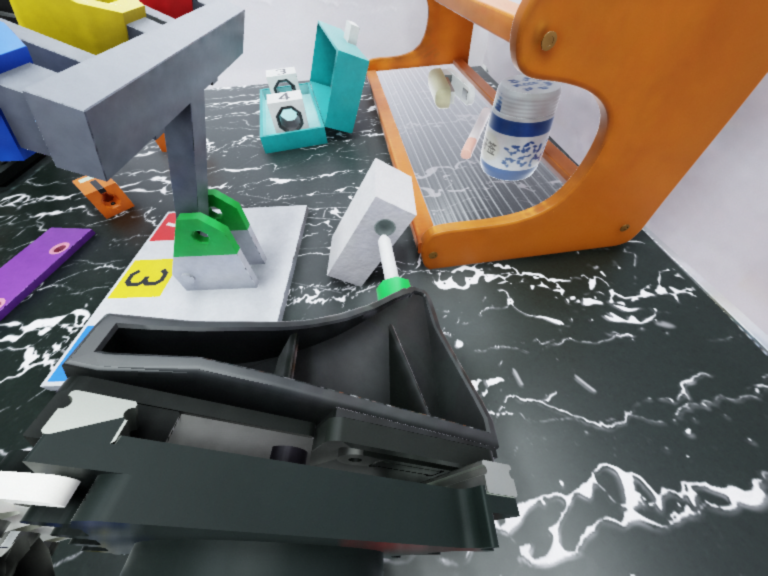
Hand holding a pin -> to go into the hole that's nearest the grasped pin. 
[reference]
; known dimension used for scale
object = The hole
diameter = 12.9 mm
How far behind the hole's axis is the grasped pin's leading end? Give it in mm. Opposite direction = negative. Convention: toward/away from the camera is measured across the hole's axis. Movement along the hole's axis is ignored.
-4.1

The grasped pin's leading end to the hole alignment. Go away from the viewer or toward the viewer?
away

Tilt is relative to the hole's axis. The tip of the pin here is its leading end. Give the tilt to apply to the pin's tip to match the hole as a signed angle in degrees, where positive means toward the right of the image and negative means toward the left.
+7°

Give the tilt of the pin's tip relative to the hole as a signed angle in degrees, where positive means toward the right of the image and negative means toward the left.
-7°

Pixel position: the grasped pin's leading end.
(383, 237)

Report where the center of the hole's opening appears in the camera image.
(384, 227)

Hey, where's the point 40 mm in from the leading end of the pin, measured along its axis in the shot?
(393, 284)

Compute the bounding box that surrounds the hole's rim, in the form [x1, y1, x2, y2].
[375, 220, 394, 235]

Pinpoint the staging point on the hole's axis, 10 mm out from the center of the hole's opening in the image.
(385, 237)

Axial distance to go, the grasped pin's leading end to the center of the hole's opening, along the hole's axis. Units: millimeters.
14.1 mm

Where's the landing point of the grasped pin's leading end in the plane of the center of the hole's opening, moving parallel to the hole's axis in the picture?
(383, 223)
